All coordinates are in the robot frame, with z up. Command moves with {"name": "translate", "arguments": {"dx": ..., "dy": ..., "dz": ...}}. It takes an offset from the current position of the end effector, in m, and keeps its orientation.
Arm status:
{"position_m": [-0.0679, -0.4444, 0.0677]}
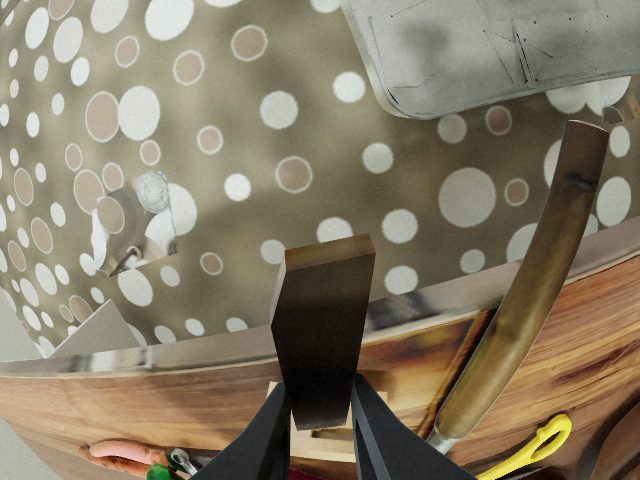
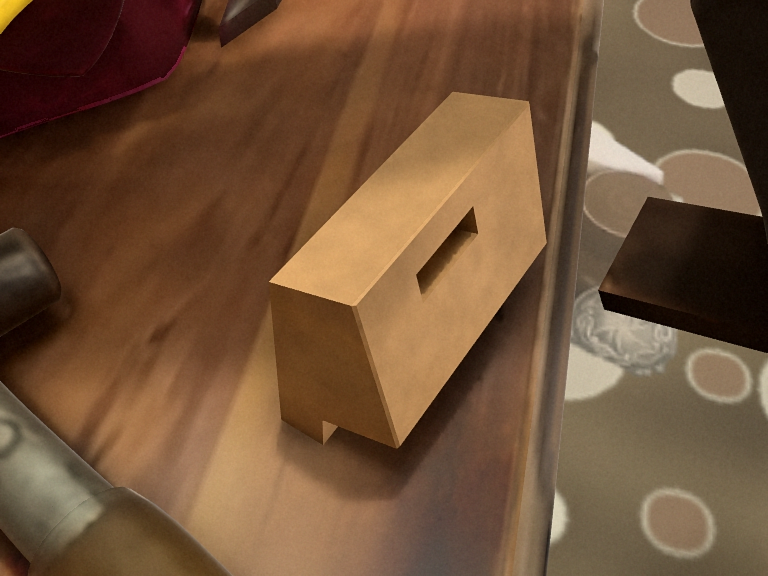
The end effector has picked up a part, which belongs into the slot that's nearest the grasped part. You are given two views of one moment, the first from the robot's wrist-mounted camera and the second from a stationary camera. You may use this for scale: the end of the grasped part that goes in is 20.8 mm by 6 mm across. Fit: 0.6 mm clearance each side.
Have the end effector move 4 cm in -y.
{"name": "translate", "arguments": {"dx": 0.0000, "dy": -0.0400, "dz": 0.0000}}
